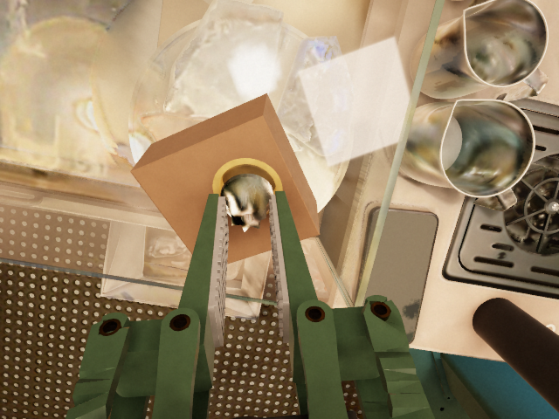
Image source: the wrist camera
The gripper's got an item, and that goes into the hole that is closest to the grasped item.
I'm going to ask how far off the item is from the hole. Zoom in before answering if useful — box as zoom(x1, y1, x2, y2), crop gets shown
zoom(180, 110, 300, 230)
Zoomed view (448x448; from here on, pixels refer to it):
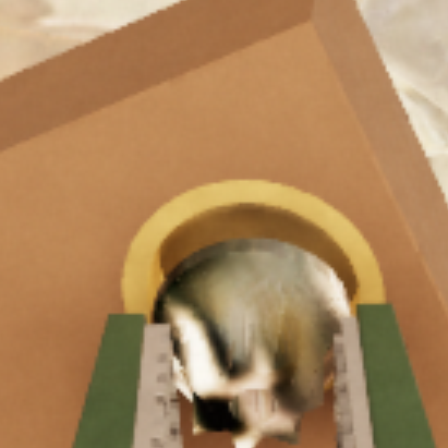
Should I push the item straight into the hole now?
No. Tilt the item's back end 7 degrees left and 3 degrees toward the camera, pivoting on its leading end. Move the item 2 mm toward the camera. Then guide it straight in.
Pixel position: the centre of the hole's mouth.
(253, 298)
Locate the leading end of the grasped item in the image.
(251, 321)
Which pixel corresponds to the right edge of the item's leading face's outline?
(349, 332)
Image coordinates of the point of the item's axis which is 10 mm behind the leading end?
(253, 366)
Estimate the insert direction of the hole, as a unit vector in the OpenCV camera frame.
[0.03, -0.56, 0.83]
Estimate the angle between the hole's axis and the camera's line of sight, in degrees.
32
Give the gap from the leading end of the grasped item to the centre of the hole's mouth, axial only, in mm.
3
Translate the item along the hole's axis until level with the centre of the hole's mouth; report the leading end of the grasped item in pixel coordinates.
(254, 308)
